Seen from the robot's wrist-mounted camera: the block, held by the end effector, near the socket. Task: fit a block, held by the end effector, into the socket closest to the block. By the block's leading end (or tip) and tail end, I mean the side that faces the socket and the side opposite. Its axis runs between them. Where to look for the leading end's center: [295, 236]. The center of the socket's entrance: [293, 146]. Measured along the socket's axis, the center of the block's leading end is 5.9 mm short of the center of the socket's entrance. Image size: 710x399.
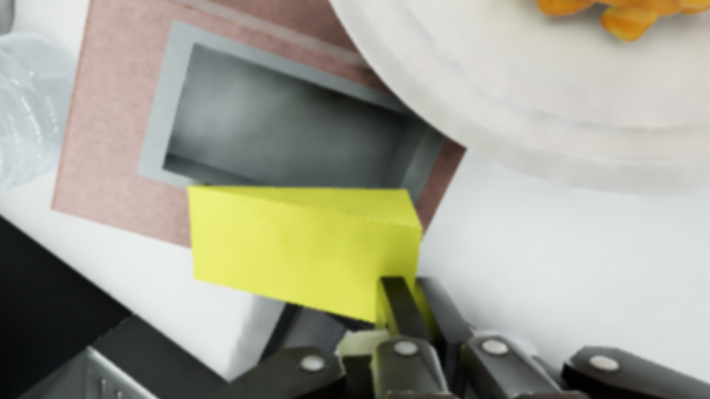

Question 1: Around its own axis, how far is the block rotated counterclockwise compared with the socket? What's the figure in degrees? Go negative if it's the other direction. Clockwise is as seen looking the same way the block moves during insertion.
18.0
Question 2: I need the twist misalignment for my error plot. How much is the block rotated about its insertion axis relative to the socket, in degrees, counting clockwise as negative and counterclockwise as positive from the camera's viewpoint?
18.0°
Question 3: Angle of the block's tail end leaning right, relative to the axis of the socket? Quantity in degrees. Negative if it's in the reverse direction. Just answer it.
-3.1
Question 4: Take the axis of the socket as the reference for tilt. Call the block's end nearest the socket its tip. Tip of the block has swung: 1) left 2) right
2
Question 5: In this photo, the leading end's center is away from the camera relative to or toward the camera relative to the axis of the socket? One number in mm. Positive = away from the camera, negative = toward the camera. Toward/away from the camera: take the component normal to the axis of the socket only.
24.4
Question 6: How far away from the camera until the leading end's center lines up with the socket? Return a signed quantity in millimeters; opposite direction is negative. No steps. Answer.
-24.4
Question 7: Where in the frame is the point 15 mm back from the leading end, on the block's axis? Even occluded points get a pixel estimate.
[296, 259]
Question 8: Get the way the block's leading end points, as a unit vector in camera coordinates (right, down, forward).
[0.02, -0.48, 0.87]
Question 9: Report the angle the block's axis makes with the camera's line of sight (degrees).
24.8°
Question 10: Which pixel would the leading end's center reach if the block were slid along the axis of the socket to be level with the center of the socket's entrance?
[294, 227]
